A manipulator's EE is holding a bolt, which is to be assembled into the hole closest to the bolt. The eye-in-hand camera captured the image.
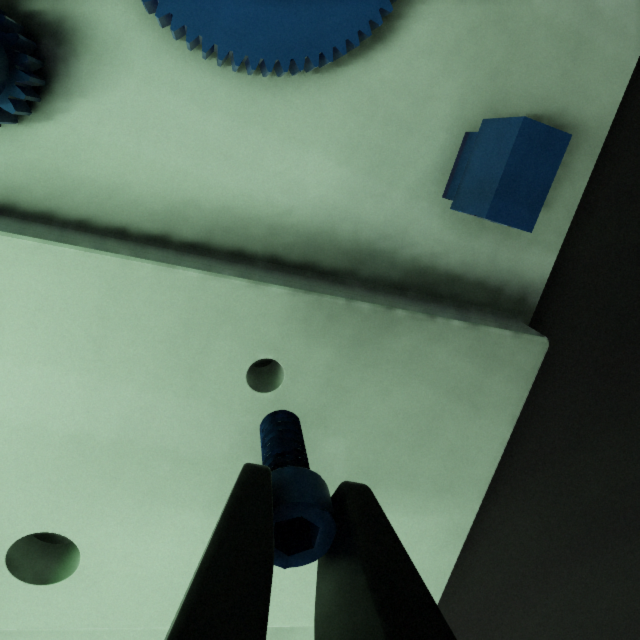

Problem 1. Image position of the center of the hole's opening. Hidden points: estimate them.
(265, 376)

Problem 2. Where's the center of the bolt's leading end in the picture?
(280, 425)

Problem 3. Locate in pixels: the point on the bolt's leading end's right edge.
(300, 420)

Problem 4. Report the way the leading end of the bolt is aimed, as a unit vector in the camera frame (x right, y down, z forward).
[-0.15, -0.37, 0.92]

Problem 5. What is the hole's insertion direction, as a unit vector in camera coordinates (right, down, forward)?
[-0.21, -0.35, 0.91]

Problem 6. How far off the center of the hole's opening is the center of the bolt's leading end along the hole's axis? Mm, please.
22.5 mm

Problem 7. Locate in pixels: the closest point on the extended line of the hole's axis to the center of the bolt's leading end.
(278, 427)

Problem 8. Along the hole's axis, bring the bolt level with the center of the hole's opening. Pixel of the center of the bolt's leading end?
(267, 374)

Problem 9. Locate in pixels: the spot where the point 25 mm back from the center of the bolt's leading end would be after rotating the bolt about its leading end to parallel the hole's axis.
(302, 515)

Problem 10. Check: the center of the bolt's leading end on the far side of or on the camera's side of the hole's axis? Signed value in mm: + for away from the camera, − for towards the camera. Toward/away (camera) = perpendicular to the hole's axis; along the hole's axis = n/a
-0.2

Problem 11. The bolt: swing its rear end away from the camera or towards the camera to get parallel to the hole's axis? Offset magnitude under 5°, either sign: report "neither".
neither

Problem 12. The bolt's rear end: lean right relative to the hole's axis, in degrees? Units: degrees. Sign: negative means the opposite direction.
-3.9

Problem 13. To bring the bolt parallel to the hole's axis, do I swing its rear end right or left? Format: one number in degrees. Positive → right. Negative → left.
3.9

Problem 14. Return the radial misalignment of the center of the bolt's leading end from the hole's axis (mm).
0.5 mm
